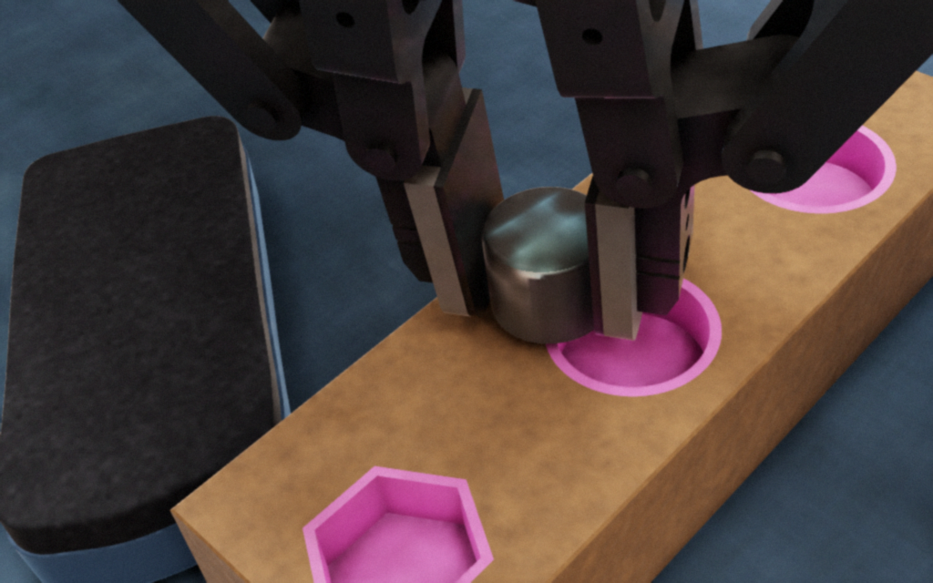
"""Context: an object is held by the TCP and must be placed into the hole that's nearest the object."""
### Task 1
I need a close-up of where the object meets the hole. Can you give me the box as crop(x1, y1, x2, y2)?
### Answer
crop(330, 90, 810, 570)
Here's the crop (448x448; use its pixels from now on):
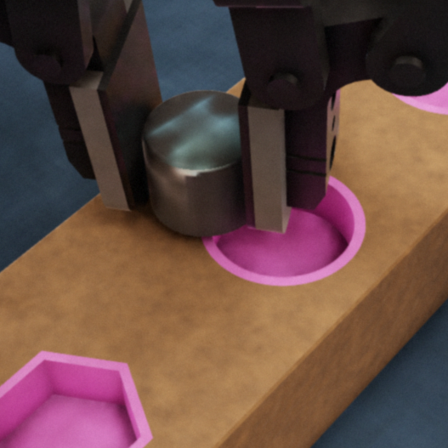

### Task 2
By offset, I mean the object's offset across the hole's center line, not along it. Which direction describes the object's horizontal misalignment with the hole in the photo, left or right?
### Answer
Left

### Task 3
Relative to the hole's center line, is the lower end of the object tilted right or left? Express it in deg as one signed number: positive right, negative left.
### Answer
0

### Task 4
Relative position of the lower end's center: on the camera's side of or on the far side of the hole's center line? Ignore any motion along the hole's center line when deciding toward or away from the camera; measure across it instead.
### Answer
far side

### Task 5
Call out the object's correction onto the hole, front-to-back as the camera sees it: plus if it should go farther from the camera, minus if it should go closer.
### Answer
-5.9 mm
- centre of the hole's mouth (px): (281,221)
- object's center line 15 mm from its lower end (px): (202,139)
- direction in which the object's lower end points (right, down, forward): [0.11, 0.69, 0.71]
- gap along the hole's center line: 2.4 mm
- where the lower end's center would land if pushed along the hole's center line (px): (207,202)
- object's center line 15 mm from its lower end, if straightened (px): (202,138)
